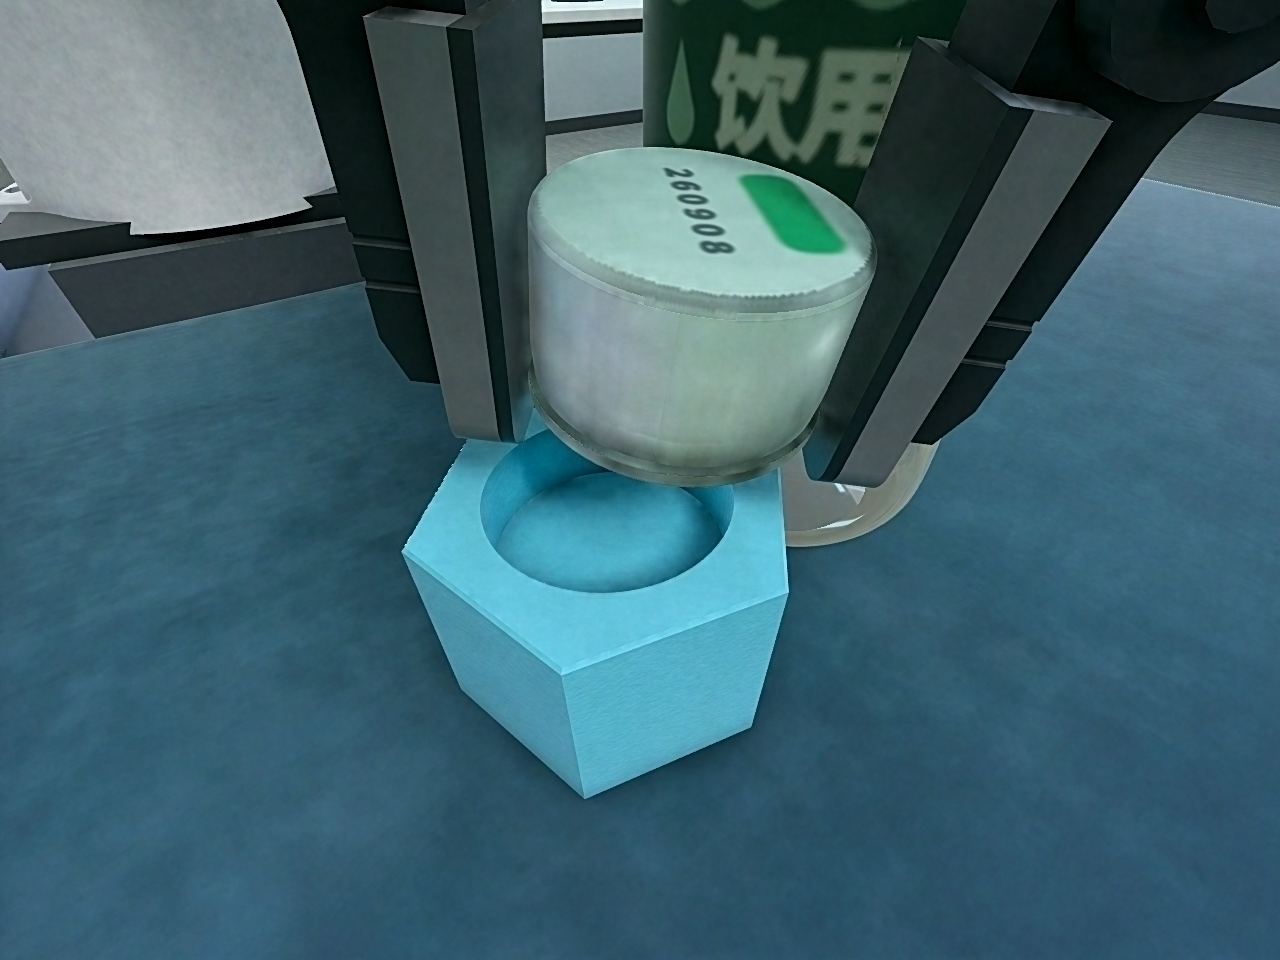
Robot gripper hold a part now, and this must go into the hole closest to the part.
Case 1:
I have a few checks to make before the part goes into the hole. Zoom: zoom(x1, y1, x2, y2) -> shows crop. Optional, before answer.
zoom(280, 10, 1060, 790)
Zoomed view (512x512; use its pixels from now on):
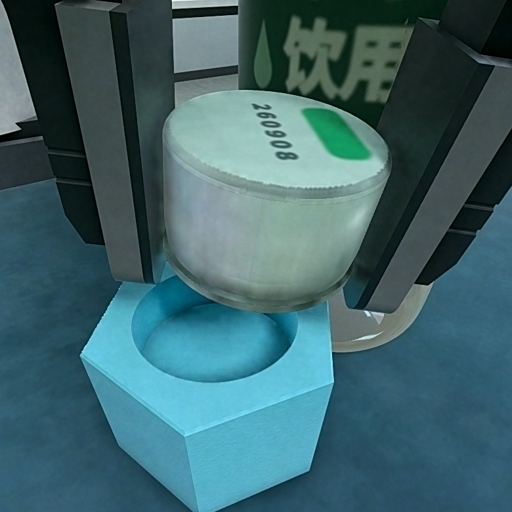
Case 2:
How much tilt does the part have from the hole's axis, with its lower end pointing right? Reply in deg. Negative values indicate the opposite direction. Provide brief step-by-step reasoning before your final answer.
Lower end at (258, 243)
20 mm back along its center line: (279, 130)
If it were straight, that would be at (263, 124)
The difference has a component of 15.2 px right
At about 7.02 px/mm, that's 15.2 / 7.02 = 2.2 mm
Its rear end leans asin(2.2 / 20) = 6° that way, so its lower end points left
=> -6
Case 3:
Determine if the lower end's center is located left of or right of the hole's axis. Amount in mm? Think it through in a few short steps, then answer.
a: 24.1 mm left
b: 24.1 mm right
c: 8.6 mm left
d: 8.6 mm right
Lower end at (258, 243), hole at (215, 315)
Gap along the axis ≈ 18.8 mm
Pushed straight in, it lands at (255, 319)
Its miss has a component of 40.2 px right
Scale that way ≈ 4.65 px/mm
Offset = 40.2 / 4.65 = 8.6 mm
=> d
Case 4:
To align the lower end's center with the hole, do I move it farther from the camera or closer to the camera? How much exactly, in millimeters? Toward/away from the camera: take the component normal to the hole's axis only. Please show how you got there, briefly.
Lower end at (258, 243), hole at (215, 315)
Gap along the axis ≈ 18.8 mm
Pushed straight in, it lands at (255, 319)
Its miss has a component of 4.3 px closer to the camera
Scale that way ≈ 3.2 px/mm
Offset = 4.3 / 3.2 = 1.3 mm
=> Farther, 1.3 mm
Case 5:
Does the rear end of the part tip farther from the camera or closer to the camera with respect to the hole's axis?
Closer
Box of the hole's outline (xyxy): [131, 267, 298, 382]
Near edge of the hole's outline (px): (212, 382)
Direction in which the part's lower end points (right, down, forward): [-0.10, 0.67, 0.74]
